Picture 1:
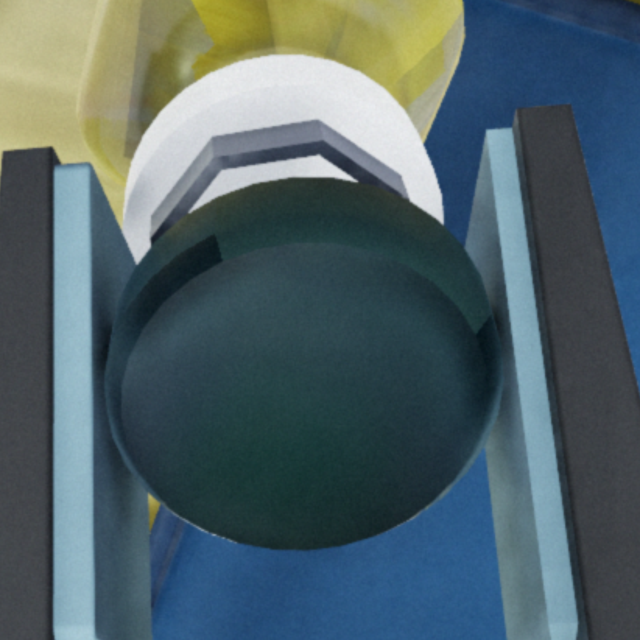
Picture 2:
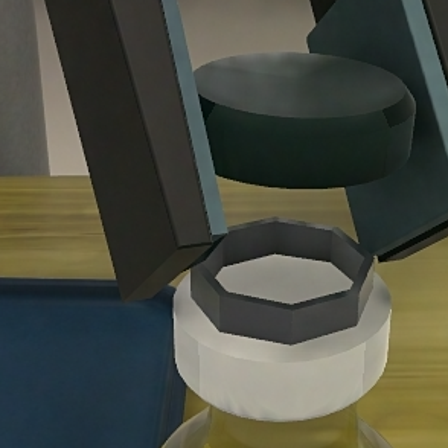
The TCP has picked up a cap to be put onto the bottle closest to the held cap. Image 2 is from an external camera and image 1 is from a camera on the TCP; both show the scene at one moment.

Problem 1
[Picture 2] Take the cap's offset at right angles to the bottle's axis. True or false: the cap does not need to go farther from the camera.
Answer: False
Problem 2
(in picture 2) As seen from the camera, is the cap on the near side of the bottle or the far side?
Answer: near
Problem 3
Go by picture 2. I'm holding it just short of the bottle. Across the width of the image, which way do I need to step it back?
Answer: To the left.
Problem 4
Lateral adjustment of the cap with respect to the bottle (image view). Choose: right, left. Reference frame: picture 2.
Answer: Left
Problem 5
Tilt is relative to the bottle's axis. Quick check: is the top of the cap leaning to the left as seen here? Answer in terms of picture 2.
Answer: No.
